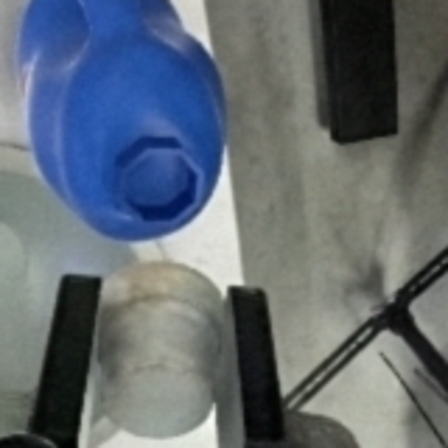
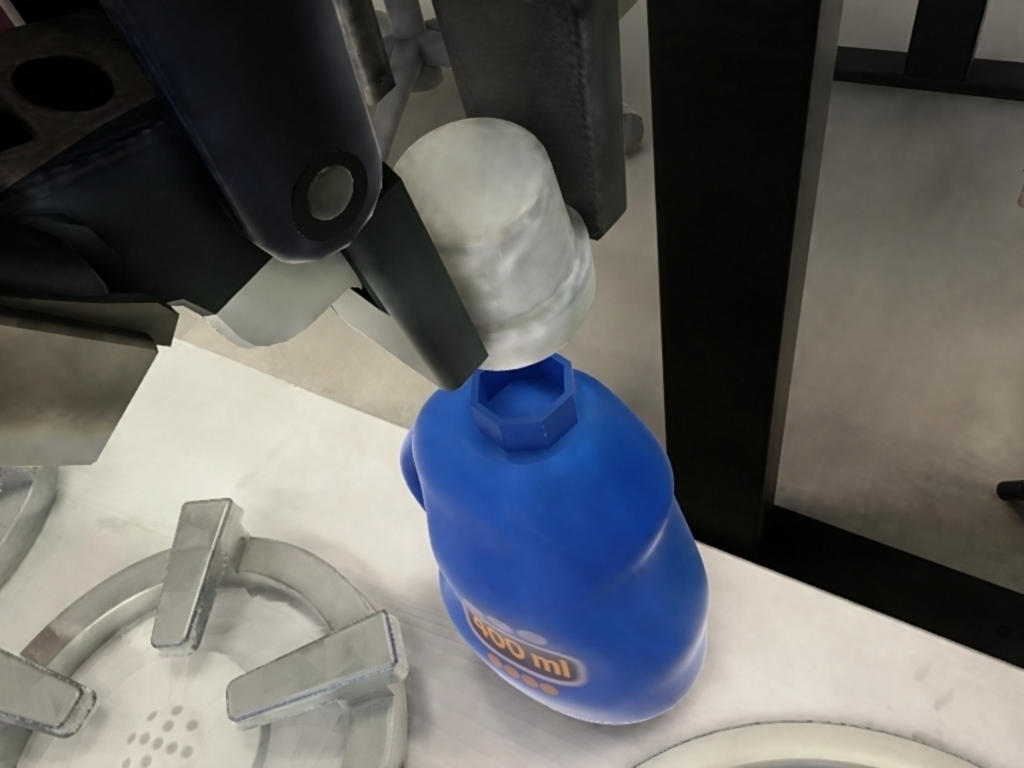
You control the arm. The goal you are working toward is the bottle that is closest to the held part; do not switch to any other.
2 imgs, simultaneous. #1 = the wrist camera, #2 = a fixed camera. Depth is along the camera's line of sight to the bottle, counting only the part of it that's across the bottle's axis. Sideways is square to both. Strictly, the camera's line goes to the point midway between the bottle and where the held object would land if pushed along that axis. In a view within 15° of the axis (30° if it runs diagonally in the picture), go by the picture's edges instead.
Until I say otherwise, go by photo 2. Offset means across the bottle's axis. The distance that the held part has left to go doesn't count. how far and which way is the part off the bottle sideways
1.2 mm right

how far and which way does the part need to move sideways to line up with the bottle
1.2 mm left

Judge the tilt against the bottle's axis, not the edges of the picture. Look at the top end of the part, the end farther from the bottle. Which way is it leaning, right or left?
Left

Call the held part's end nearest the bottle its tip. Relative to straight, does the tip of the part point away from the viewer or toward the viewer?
away

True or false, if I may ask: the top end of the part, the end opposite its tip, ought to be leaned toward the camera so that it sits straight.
False

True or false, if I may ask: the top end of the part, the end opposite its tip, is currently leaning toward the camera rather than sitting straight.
True

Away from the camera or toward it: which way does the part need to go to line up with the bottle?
away

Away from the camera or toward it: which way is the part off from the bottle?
toward
